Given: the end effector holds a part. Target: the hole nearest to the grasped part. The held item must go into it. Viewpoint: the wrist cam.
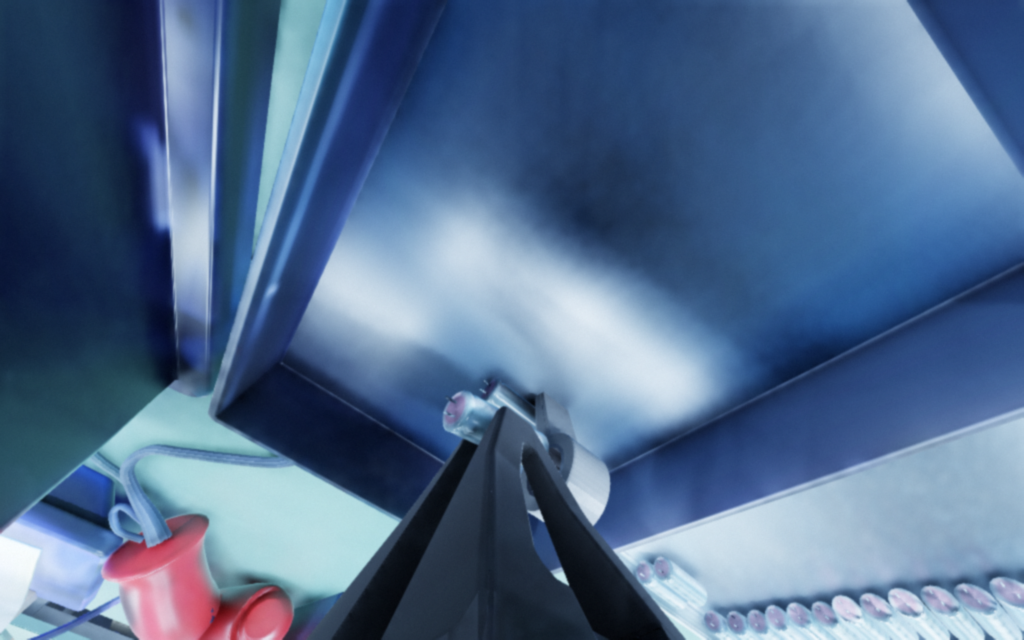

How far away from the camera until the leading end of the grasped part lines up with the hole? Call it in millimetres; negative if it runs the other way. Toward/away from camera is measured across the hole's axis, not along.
-6.9

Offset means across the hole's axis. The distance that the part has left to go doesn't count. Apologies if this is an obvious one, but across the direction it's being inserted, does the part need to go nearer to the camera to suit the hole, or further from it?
nearer

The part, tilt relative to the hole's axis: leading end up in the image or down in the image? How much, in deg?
up, 6°

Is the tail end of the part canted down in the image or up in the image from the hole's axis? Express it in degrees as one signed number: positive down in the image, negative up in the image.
+6

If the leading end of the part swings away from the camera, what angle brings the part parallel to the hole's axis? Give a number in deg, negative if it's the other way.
-18

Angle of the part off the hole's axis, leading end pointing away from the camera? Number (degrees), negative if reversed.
+18
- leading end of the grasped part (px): (535, 451)
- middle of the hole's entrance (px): (544, 469)
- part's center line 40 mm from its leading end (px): (456, 410)
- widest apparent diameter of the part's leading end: 38 px
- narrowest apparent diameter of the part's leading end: 26 px
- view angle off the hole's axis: 58°
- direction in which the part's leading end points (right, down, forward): [0.66, 0.53, 0.53]
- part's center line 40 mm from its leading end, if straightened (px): (451, 391)
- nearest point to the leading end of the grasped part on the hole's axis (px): (539, 465)
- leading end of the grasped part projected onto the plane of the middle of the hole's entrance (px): (541, 454)
